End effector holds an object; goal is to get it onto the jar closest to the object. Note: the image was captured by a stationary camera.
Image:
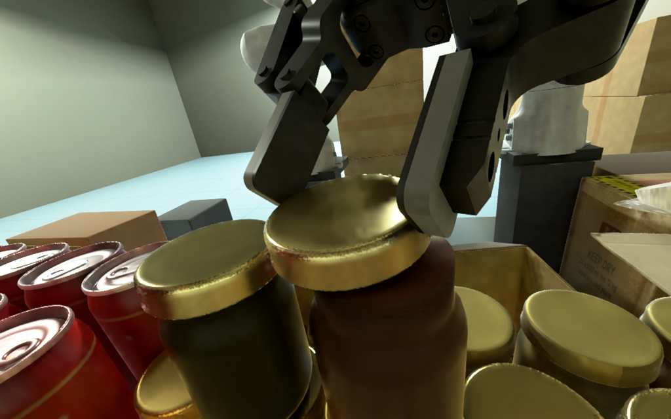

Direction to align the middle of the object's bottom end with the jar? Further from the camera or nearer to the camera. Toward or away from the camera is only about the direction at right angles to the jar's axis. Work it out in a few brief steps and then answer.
Bottom at (348, 232), jar at (377, 251)
Gap along the axis ≈ 4.6 mm
Pushed straight on, it lands at (350, 245)
Its miss has a component of 9.0 px further from the camera
Scale that way ≈ 1.63 px/mm
Offset = 9.0 / 1.63 = 5.5 mm
=> Nearer
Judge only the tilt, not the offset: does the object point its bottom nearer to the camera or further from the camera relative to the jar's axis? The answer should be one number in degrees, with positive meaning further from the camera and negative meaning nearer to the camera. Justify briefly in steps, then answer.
If it were straight, the object would be seen about 63° from end-on
It's seen about 58° from end-on
Its top leans 63 - 58 = 5° nearer to the camera, so its bottom points further from the camera
=> 5
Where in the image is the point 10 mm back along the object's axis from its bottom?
(342, 205)
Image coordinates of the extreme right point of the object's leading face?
(429, 218)
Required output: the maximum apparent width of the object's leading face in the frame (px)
165 px
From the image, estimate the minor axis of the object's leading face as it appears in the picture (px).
90 px
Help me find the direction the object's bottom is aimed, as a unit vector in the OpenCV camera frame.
[0.22, 0.87, 0.44]
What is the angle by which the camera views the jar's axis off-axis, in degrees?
58 degrees
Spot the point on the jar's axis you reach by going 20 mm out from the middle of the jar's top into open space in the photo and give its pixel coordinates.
(371, 189)
